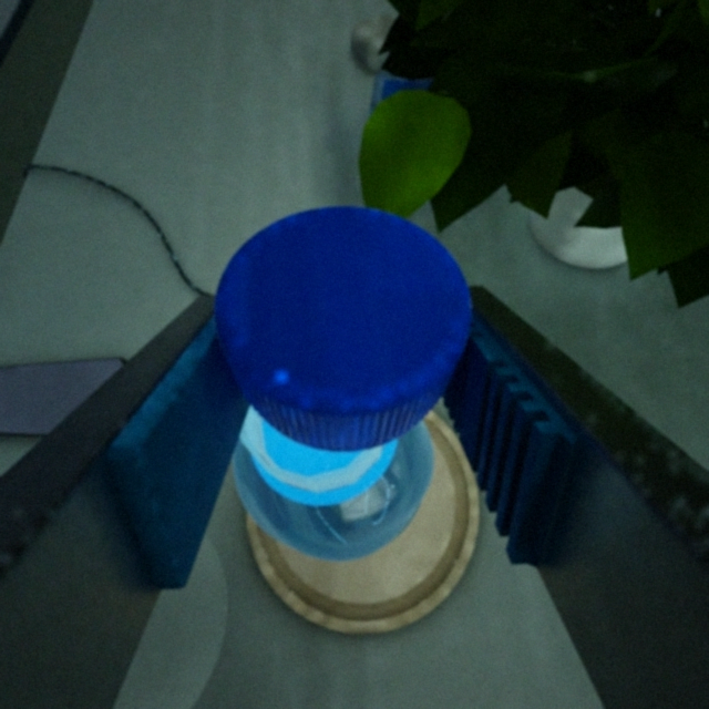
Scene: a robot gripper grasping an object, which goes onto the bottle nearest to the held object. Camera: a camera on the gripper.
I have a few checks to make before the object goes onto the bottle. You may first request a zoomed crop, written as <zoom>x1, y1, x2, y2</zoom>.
<zoom>190, 190, 530, 530</zoom>
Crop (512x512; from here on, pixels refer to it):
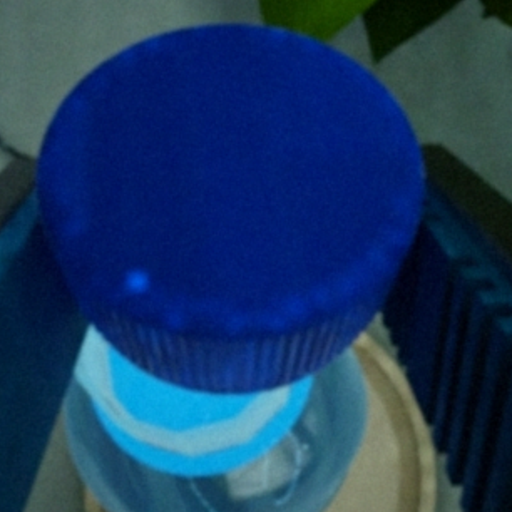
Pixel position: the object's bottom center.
(231, 247)
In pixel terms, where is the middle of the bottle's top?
(184, 320)
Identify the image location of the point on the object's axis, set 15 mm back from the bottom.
(231, 179)
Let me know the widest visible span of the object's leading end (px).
307
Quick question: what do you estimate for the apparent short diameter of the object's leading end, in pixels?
266
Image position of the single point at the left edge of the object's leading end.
(78, 284)
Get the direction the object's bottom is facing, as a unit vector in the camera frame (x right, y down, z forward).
[-0.02, 0.50, 0.87]
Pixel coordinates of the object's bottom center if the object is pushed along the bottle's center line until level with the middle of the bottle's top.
(238, 289)
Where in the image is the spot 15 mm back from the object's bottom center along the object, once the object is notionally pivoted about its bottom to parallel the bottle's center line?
(222, 189)
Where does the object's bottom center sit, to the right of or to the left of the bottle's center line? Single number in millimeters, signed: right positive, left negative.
9
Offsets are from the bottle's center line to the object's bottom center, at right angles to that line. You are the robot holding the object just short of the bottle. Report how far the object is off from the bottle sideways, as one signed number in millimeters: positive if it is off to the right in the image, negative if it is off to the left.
+9 mm
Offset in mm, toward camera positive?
-2 mm
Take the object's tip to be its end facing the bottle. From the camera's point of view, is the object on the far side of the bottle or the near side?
The far side
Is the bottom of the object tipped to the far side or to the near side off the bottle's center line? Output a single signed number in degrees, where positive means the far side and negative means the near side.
-3.4
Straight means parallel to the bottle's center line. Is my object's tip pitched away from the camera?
No.
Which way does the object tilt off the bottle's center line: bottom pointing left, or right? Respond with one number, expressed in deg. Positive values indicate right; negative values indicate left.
-5.1
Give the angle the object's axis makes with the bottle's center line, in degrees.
6.1
